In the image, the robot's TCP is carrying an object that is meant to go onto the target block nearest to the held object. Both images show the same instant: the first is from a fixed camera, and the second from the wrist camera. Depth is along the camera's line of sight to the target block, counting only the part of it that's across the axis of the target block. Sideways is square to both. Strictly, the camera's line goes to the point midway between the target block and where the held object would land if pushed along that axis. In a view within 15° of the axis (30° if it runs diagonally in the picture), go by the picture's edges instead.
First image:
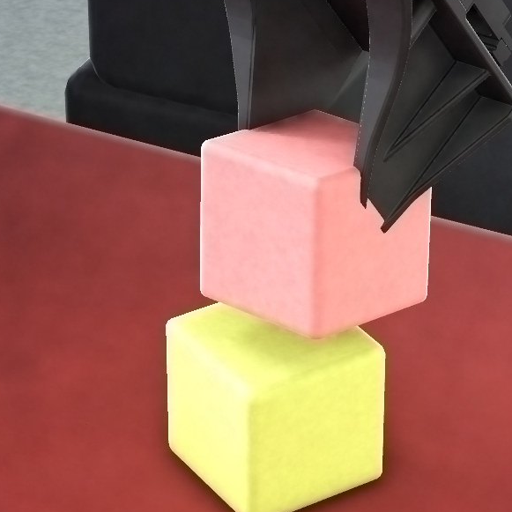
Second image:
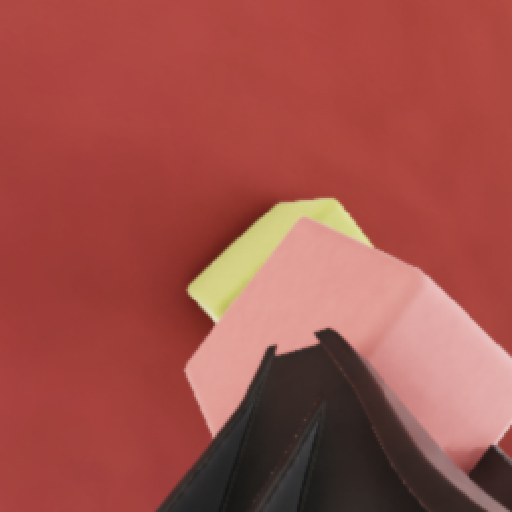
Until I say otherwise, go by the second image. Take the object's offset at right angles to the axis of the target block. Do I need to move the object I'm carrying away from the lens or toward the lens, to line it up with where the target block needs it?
I need to move it away from the lens.

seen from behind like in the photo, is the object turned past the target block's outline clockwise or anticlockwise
anticlockwise

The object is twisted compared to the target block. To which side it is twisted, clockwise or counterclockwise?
Counterclockwise

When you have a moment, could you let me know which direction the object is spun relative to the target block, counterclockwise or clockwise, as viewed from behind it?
Counterclockwise

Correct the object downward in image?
No

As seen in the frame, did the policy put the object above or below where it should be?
Below

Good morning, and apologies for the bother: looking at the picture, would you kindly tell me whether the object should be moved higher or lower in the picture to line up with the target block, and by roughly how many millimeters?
Higher, by 11.4 mm

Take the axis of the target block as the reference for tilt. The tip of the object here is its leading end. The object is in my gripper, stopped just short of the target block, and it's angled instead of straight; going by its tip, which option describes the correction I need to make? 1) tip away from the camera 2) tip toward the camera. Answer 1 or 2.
1

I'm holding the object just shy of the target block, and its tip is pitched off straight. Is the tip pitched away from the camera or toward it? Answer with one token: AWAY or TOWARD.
TOWARD

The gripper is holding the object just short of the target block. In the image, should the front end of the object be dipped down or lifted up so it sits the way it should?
down
